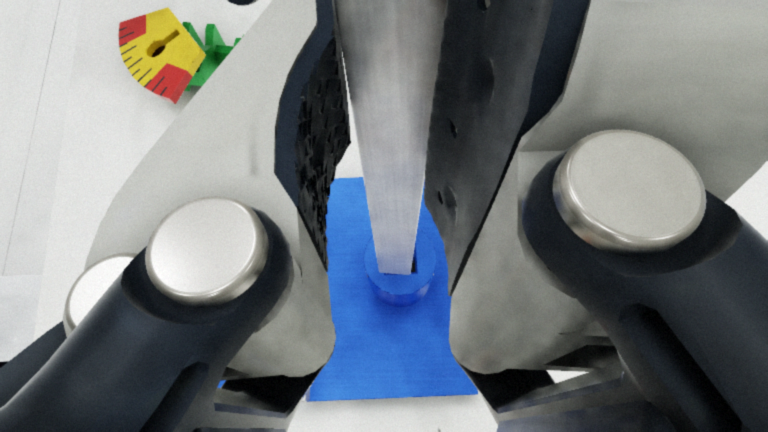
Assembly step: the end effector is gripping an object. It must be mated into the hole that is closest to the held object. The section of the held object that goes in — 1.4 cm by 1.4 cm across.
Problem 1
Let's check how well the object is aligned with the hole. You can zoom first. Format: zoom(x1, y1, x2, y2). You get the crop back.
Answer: zoom(340, 210, 440, 310)
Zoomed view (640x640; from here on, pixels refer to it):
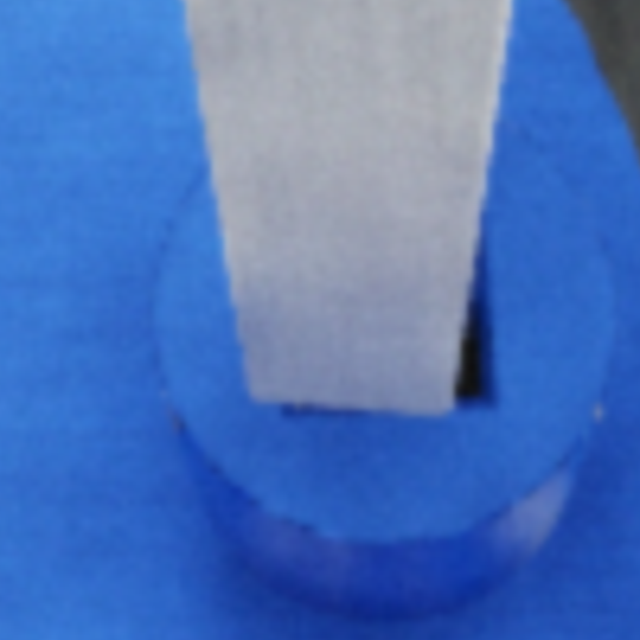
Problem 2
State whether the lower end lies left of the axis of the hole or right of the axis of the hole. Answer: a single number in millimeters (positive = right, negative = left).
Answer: -2
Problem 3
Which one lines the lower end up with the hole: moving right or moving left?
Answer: right
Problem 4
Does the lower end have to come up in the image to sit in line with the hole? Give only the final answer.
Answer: yes
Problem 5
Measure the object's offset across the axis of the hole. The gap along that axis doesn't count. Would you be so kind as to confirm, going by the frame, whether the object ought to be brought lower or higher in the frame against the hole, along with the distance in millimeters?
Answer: Higher, 5 mm
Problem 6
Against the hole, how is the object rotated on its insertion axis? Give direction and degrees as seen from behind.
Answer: Clockwise 7°
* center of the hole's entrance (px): (384,308)
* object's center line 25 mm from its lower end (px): (356,207)
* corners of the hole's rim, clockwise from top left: (281,218), (476,209), (489,400), (289,409)
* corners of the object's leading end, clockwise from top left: (265,208), (463,223), (450,418), (248,402)
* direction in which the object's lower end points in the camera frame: [0.03, 0.35, 0.94]
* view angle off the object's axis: 15°
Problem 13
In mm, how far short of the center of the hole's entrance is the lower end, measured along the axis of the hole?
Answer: Unclear from nearly end-on: roughly 4 to 26 mm. A look from the side would settle it.
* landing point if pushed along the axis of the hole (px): (357,372)
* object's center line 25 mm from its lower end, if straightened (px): (355,207)
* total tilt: 0°
